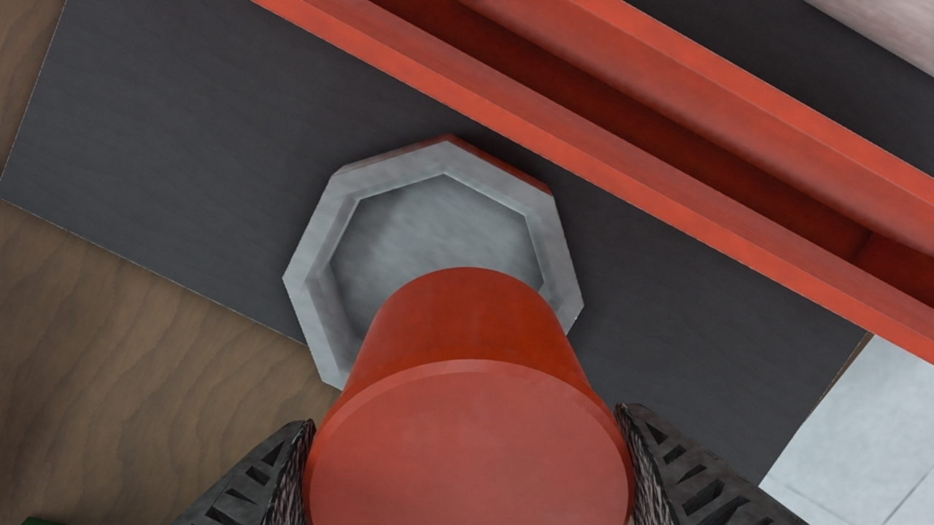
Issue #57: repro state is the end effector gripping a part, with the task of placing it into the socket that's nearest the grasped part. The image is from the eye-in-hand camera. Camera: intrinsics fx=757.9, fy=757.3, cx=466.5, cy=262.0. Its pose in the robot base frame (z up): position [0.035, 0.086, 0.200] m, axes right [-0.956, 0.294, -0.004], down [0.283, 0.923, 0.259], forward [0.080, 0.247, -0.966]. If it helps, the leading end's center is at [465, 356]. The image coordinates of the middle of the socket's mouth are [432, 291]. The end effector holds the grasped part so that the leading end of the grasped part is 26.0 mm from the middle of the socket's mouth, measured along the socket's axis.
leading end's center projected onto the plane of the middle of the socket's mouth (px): [466, 305]

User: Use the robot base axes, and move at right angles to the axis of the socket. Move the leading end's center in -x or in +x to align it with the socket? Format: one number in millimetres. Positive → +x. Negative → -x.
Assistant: 5
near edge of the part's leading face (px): [475, 265]
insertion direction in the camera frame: [0.00, -0.26, 0.97]

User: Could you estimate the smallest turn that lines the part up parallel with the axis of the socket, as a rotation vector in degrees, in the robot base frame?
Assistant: [9, -2, 0]

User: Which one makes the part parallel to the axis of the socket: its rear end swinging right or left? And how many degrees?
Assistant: left, 2 deg

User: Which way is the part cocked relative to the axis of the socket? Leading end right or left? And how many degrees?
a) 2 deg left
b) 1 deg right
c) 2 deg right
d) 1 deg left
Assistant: a

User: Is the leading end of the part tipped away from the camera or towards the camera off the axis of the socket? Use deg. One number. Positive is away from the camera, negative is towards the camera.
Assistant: -9

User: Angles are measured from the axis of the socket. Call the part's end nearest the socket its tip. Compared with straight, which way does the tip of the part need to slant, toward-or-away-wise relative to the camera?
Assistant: Away from the camera
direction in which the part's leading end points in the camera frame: [-0.02, -0.42, 0.91]

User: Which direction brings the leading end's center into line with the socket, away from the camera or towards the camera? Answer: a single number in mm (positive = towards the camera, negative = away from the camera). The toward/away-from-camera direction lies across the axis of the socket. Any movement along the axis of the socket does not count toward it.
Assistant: 2

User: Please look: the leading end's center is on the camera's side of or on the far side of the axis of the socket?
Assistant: far side

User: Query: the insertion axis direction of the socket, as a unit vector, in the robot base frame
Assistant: [0.00, 0.00, -1.00]
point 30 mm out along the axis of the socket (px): [423, 349]

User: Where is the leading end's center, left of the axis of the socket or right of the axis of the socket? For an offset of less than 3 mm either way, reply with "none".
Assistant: right

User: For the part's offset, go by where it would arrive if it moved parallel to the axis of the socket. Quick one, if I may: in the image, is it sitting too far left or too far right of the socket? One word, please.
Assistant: right
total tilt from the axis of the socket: 10 deg
